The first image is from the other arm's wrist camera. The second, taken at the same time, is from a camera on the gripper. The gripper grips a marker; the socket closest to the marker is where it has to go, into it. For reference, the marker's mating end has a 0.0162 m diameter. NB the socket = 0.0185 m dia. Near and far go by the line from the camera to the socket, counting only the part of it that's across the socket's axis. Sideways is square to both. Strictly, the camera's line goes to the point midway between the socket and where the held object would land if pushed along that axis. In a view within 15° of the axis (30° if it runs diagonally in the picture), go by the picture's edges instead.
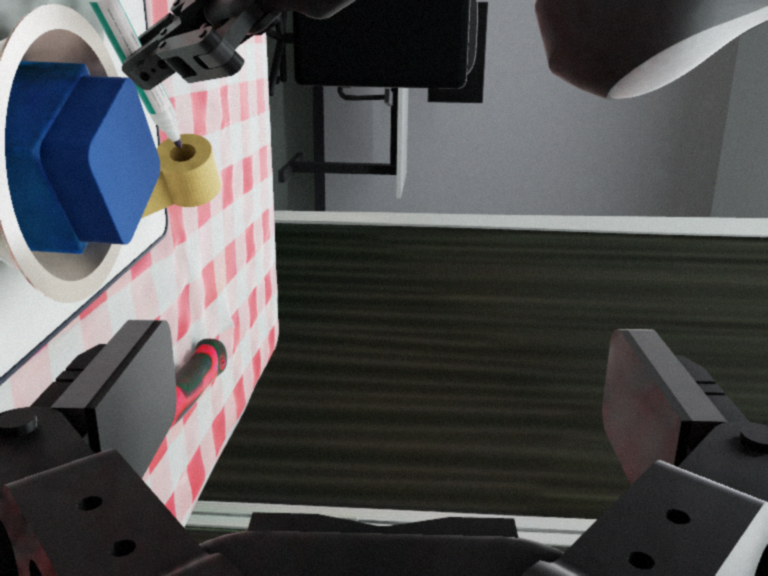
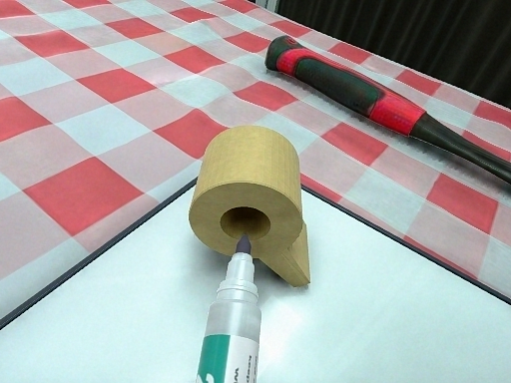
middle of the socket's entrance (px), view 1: [182, 152]
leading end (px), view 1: [180, 147]
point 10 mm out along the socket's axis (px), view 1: [179, 141]
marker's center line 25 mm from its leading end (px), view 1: [166, 119]
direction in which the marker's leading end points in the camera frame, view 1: [0.20, 0.62, 0.76]
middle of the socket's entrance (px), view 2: [245, 224]
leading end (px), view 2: [245, 235]
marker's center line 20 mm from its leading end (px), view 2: [238, 289]
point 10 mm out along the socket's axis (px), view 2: [243, 246]
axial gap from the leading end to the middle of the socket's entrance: 5 mm
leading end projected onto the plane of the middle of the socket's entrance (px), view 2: [246, 224]
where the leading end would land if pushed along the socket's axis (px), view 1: [182, 153]
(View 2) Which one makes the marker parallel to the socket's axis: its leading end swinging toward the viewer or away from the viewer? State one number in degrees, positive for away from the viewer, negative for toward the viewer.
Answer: +9.5
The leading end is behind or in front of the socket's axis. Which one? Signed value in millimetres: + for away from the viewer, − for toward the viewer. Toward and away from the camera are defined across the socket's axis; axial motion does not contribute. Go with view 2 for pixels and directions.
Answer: 0
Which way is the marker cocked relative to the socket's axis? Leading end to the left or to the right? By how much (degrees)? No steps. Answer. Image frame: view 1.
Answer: right, 8.5°
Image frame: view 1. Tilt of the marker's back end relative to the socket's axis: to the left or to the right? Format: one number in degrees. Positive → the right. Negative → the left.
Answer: -8.5
